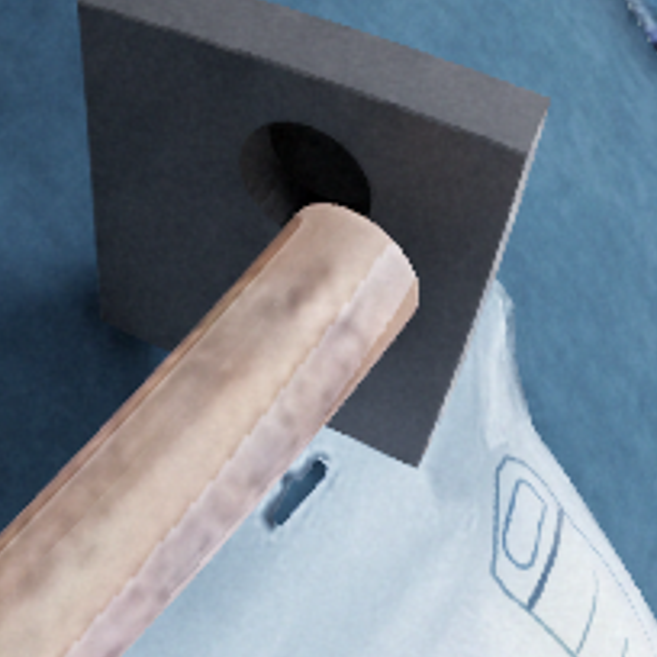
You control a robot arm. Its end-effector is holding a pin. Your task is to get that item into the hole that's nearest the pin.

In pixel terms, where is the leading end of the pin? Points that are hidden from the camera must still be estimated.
(362, 254)

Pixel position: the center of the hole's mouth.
(304, 183)

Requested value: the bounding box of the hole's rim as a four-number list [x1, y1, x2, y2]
[239, 121, 371, 241]

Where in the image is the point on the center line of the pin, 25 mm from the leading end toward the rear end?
(271, 362)

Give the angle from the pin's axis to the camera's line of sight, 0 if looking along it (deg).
62°

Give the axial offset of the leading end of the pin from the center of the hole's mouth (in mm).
17 mm

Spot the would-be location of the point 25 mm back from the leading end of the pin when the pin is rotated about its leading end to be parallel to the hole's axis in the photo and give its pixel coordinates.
(298, 358)

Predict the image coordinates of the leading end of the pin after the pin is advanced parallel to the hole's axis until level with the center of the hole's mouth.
(397, 194)

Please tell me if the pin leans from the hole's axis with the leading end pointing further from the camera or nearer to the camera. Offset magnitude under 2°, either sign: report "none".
nearer

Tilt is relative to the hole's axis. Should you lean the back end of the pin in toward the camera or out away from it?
toward

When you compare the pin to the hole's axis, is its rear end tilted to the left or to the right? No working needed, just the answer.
left

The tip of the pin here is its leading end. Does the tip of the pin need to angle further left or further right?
Further left

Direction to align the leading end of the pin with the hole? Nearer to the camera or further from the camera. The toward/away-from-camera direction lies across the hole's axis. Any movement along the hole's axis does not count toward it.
further

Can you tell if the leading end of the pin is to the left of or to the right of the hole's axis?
right
